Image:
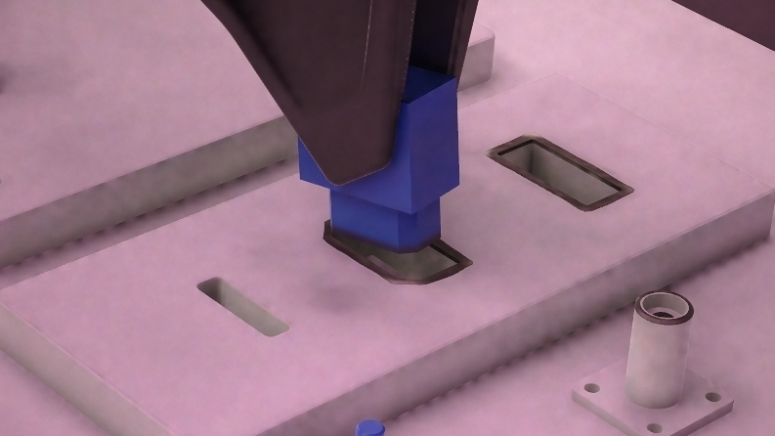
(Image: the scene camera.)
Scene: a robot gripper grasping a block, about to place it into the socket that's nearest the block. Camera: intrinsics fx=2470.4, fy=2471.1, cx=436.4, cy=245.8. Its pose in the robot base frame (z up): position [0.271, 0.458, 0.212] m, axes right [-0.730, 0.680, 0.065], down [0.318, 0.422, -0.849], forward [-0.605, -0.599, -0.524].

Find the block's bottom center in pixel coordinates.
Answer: [381, 233]
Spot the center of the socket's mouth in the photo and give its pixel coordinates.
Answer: [391, 245]
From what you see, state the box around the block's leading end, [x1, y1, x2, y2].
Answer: [331, 211, 440, 253]
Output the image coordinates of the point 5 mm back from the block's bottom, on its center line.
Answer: [380, 203]
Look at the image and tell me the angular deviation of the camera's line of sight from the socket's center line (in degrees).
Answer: 58
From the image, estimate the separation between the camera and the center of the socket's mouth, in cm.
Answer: 37.3 cm
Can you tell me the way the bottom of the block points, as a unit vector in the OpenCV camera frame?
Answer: [0.02, 0.89, 0.46]
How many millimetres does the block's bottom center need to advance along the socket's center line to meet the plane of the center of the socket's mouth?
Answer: 1.6 mm
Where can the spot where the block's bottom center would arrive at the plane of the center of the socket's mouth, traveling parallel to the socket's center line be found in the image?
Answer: [380, 242]
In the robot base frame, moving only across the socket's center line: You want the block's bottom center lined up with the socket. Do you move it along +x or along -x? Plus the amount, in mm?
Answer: 0.6 mm -x
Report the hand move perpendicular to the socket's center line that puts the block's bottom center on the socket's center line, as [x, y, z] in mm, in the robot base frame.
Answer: [-0.6, 1.7, 0.0]
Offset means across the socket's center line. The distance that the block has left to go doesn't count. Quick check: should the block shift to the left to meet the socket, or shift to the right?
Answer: It should shift to the right.
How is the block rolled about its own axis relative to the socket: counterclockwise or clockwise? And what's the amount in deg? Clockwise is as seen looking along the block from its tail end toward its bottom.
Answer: 11° counterclockwise
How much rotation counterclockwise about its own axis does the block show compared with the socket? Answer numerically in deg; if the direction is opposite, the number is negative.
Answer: 11
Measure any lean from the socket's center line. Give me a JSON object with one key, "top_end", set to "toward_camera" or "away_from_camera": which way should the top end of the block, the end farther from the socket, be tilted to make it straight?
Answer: {"top_end": "toward_camera"}
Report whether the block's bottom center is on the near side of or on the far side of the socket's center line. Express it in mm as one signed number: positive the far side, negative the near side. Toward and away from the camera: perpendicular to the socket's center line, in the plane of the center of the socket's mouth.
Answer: 0.8
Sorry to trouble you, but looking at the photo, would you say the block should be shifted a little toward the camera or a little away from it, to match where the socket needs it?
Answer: toward
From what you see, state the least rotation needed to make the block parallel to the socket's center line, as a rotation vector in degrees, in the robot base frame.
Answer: [-7, -1, 0]
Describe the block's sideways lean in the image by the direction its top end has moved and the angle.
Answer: Left, 5°
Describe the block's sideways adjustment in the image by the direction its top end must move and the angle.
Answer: Right, 5°
